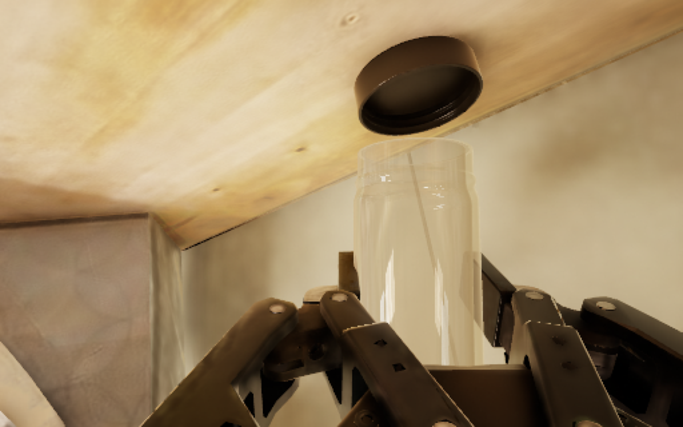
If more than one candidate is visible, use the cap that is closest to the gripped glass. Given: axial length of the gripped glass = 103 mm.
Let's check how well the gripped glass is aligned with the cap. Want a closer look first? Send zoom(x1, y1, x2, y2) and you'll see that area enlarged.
zoom(260, 17, 670, 427)
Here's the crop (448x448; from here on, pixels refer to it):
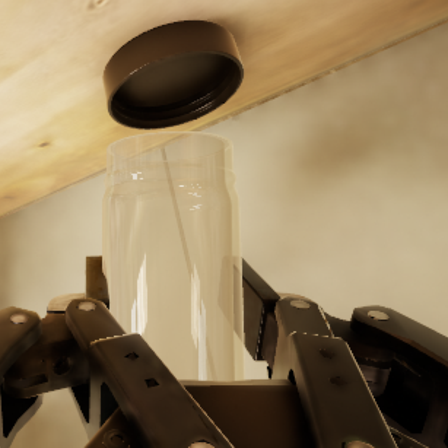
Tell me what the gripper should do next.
Swing the gripped glass's tail end 12° right and 9° toward the camera, pivoting on its leading end. Shift the gripped glass 6.6 mm right. Then push it straight in.
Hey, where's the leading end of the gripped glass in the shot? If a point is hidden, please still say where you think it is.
(167, 148)
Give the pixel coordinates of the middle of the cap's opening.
(174, 96)
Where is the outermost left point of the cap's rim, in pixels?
(112, 114)
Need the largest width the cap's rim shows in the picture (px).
136
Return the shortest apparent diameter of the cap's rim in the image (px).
66
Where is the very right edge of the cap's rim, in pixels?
(241, 76)
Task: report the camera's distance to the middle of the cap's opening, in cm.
16.7 cm
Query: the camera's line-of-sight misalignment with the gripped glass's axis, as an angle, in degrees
76
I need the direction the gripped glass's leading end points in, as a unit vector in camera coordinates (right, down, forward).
[0.00, -1.00, 0.09]
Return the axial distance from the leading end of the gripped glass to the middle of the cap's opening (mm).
19.8
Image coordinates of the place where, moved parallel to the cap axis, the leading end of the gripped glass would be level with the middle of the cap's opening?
(156, 100)
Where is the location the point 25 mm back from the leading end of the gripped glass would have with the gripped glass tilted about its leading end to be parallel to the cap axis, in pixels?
(183, 213)
